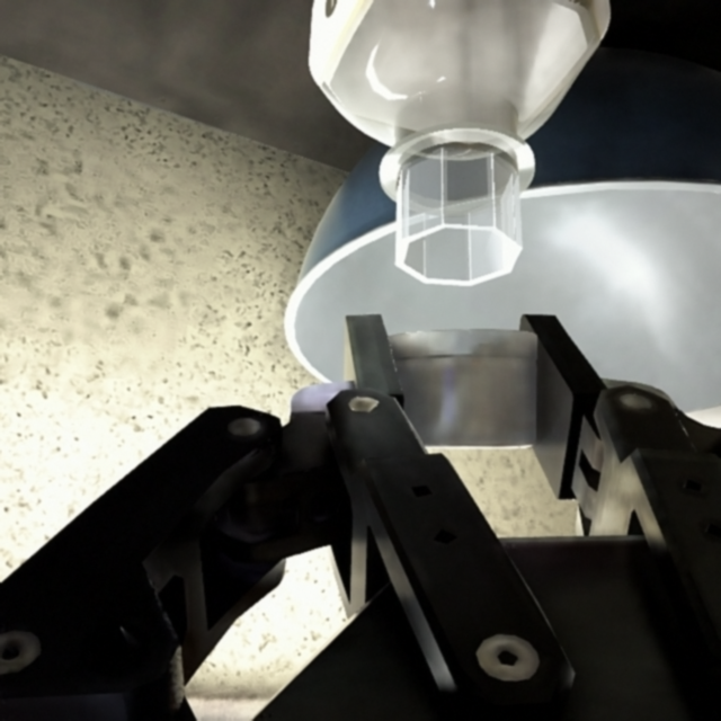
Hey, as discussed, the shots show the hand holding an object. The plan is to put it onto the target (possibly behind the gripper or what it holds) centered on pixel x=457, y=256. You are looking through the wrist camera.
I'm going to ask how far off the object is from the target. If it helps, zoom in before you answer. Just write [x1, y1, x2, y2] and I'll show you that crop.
[280, 140, 610, 470]
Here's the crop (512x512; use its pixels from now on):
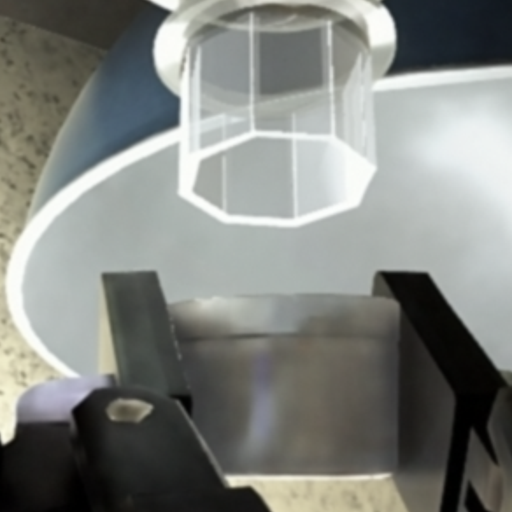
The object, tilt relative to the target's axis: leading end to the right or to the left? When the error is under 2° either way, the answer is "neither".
neither
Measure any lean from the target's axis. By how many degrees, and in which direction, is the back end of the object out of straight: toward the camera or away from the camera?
17°, away from the camera
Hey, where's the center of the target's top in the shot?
x=275, y=181
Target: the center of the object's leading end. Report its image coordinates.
x=274, y=307
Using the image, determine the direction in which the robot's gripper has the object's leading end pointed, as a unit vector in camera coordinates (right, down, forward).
[-0.01, -1.00, 0.08]
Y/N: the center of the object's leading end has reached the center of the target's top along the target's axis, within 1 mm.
No
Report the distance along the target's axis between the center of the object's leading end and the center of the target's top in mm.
18.2 mm
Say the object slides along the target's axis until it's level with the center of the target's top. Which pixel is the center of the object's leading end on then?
x=272, y=182
